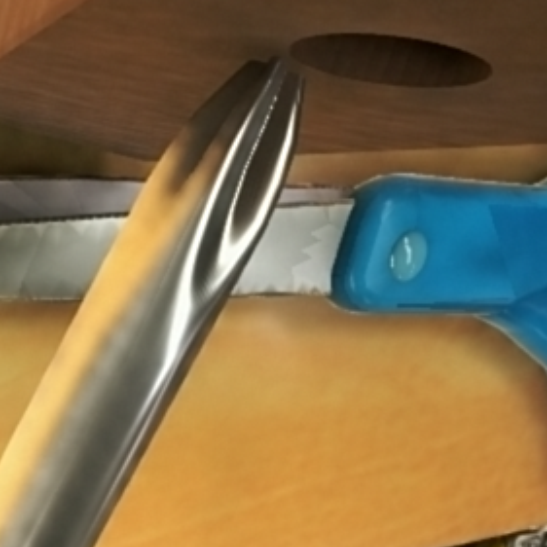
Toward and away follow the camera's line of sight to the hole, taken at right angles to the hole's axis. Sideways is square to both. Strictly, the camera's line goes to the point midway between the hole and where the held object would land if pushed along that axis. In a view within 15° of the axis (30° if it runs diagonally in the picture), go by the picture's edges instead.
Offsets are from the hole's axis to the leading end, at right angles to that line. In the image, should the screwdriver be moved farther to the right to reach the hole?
Yes
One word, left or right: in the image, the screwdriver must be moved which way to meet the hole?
right
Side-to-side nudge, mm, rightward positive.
4.2 mm
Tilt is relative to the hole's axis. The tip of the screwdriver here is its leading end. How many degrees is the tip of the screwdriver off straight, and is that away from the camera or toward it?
13°, away from the camera
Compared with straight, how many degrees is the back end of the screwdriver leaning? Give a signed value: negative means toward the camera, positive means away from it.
-13°
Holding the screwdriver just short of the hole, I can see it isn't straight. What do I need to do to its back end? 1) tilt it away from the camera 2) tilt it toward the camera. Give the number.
1
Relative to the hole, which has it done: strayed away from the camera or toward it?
away
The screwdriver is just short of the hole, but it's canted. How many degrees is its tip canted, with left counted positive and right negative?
-10°
